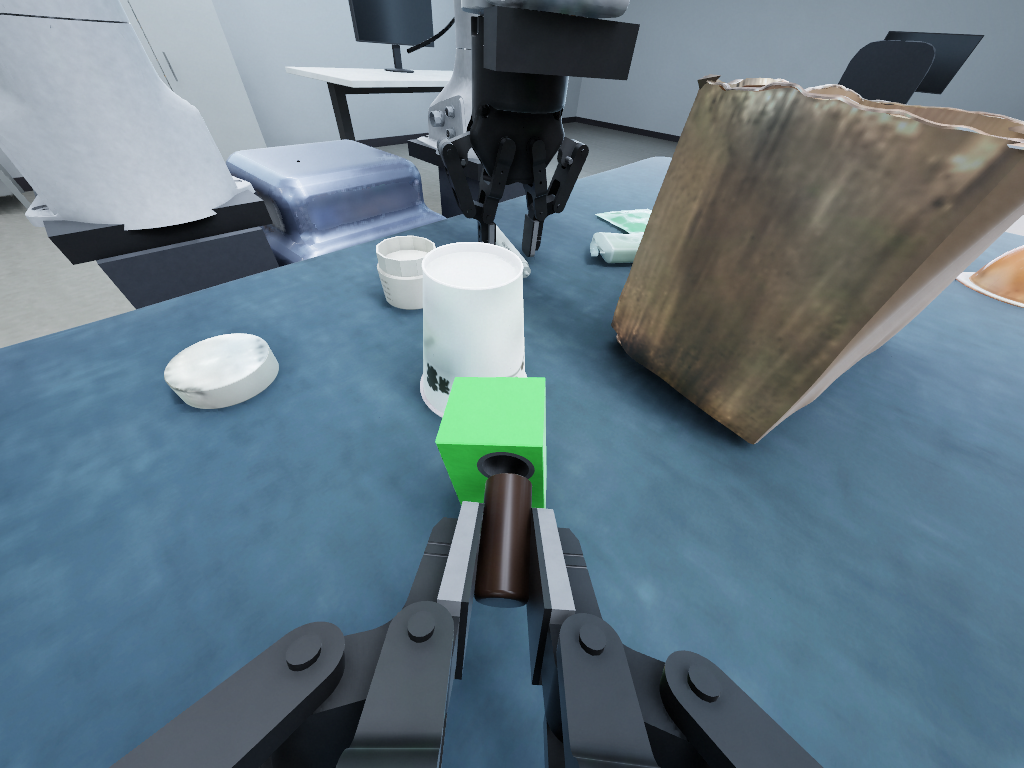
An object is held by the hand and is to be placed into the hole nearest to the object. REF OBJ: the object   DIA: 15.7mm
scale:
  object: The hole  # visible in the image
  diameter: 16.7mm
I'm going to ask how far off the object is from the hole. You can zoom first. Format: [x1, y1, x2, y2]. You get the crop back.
[400, 390, 650, 640]
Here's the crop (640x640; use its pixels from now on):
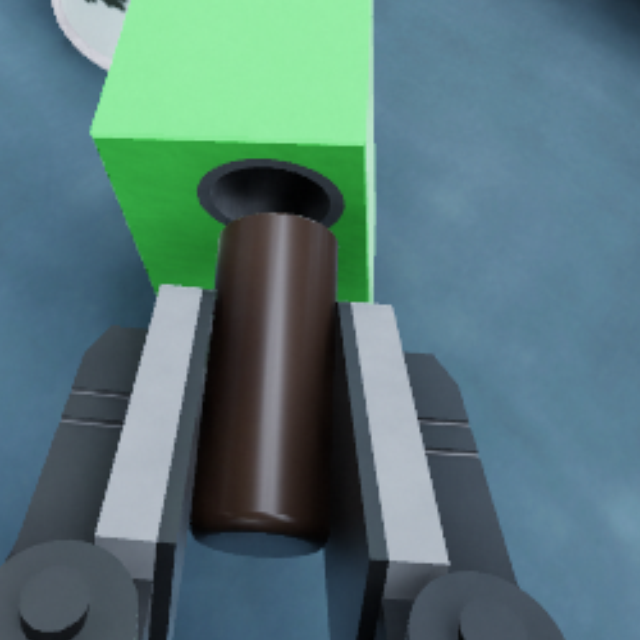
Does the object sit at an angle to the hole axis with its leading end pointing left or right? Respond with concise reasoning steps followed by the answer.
Leading end at (278, 241)
30 mm back along its center line: (261, 500)
If it were straight, that would be at (251, 497)
The difference has a component of 10.6 px right
At about 9.31 px/mm, that's 10.6 / 9.31 = 1.1 mm
Its tail end leans asin(1.1 / 30) = 2° that way, so its leading end points left
Answer: Left
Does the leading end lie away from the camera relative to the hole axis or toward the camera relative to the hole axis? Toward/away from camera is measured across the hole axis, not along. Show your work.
Leading end at (278, 241), hole at (270, 200)
Gap along the axis ≈ 6.9 mm
Pushed straight in, it lands at (283, 195)
Its miss has a component of 7.2 px toward the camera
Scale that way ≈ 3.82 px/mm
Offset = 7.2 / 3.82 = 1.9 mm
Answer: Toward
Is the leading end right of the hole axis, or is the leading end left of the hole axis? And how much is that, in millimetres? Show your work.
Leading end at (278, 241), hole at (270, 200)
Gap along the axis ≈ 6.9 mm
Pushed straight in, it lands at (283, 195)
Its miss has a component of 12.5 px right
Scale that way ≈ 7.23 px/mm
Offset = 12.5 / 7.23 = 1.7 mm
Answer: 1.7 mm right
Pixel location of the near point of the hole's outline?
(273, 167)
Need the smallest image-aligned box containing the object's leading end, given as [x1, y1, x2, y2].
[219, 211, 338, 268]
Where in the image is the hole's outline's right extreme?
(330, 207)
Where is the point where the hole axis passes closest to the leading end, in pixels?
(264, 246)
